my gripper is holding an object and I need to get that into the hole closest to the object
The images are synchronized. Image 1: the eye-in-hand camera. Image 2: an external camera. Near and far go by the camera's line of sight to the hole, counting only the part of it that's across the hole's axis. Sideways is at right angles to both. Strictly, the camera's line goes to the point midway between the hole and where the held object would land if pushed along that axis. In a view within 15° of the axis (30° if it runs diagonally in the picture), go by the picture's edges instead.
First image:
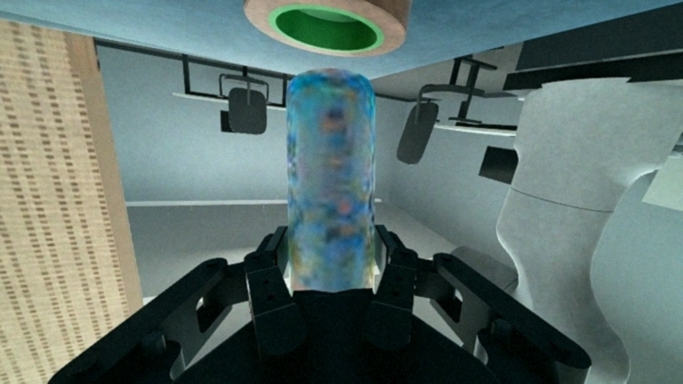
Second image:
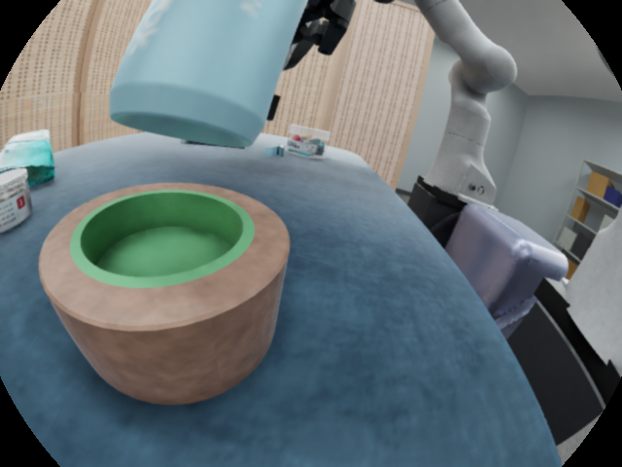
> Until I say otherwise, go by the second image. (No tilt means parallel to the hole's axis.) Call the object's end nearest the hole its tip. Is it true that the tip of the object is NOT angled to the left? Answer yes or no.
no
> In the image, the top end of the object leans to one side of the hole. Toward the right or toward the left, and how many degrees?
Toward the right, 10°
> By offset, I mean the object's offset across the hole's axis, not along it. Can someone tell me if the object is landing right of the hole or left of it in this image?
It's landing right of it.
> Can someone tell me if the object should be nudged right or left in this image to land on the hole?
It should be nudged left.
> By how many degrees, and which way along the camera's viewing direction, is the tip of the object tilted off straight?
12° toward the camera
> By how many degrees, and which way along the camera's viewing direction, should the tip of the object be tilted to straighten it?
12° away from the camera
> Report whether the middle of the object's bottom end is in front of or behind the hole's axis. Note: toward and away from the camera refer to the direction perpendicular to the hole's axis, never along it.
behind
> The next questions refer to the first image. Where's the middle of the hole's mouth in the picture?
[327, 33]
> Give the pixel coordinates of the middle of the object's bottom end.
[330, 87]
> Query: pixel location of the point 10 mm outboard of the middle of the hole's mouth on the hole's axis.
[325, 52]
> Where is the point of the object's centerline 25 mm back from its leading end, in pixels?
[331, 127]
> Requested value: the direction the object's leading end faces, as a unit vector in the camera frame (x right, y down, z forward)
[0.00, -1.00, -0.05]
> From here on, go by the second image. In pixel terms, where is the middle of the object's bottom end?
[180, 132]
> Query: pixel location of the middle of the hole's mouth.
[160, 221]
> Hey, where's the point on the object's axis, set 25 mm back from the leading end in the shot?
[202, 65]
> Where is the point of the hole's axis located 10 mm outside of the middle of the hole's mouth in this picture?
[159, 194]
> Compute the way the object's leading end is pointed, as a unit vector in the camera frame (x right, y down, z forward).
[-0.24, 0.96, 0.18]
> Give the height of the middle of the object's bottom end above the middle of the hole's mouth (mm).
30.6 mm
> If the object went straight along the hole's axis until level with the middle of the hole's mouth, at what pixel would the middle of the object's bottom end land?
[178, 215]
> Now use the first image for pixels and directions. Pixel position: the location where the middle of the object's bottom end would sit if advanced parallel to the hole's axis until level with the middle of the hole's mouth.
[336, 31]
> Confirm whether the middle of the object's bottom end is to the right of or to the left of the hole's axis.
right
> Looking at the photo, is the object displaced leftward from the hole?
No
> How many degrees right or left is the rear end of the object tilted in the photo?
6° right.
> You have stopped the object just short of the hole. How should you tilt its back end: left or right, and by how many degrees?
Left, 6°
